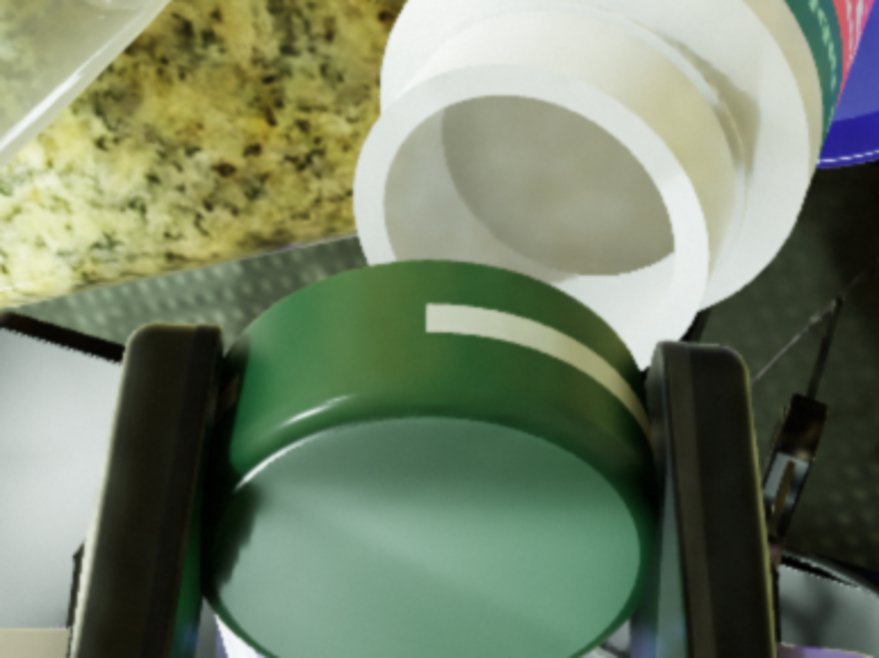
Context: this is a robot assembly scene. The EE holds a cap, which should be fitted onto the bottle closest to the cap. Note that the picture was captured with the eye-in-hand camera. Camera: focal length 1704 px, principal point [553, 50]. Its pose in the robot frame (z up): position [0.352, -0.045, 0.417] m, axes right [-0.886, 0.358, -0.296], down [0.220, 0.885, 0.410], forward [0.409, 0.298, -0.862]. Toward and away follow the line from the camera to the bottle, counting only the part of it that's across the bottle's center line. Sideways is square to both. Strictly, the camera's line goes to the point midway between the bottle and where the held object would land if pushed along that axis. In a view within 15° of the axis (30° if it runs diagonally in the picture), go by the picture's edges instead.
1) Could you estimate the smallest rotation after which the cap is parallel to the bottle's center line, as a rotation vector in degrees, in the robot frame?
[16, 15, 0]
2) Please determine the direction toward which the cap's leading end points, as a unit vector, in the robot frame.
[0.25, -0.28, -0.93]
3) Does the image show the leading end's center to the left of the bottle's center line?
No
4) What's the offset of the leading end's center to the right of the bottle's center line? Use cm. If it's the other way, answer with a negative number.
0.16
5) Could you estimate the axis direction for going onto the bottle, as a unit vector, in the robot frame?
[0.00, 0.00, -1.00]
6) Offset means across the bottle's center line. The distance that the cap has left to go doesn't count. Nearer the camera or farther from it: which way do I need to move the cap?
Nearer the camera.
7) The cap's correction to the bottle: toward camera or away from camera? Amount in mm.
Toward camera, 2.4 mm.
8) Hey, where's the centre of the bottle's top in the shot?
[525, 233]
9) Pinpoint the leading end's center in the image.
[430, 423]
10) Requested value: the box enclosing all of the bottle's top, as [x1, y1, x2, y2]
[352, 64, 709, 390]
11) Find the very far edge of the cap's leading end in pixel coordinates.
[349, 555]
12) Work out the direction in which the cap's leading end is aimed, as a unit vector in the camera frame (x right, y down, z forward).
[-0.05, -0.57, 0.82]
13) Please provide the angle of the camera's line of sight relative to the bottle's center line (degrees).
36
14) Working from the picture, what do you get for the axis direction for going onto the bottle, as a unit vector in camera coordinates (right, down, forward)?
[0.30, -0.41, 0.86]
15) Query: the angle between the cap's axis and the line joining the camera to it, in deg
47
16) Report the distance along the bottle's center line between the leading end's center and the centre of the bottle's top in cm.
2.82 cm
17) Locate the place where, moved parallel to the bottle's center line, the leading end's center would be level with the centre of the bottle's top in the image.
[529, 257]
